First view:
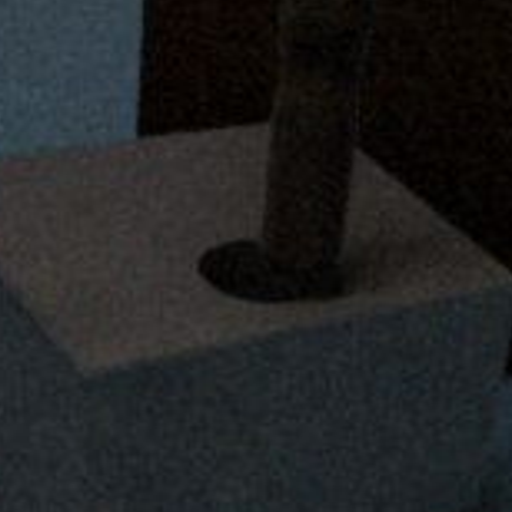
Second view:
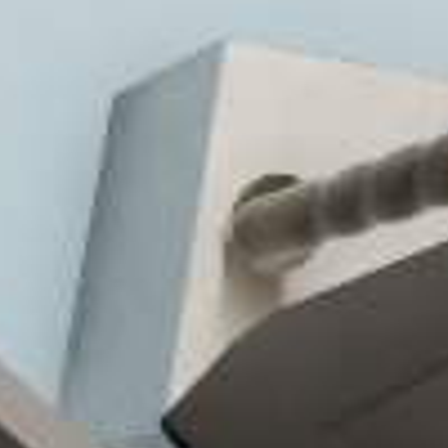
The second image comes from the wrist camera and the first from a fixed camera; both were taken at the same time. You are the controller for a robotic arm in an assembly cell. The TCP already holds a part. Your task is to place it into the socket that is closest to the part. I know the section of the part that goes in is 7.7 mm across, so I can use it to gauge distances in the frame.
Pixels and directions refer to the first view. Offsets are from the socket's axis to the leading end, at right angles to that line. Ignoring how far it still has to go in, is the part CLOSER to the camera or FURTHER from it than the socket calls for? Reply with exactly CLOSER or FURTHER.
CLOSER
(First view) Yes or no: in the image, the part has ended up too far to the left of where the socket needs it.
No
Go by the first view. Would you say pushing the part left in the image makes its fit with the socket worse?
No
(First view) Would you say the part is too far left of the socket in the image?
No
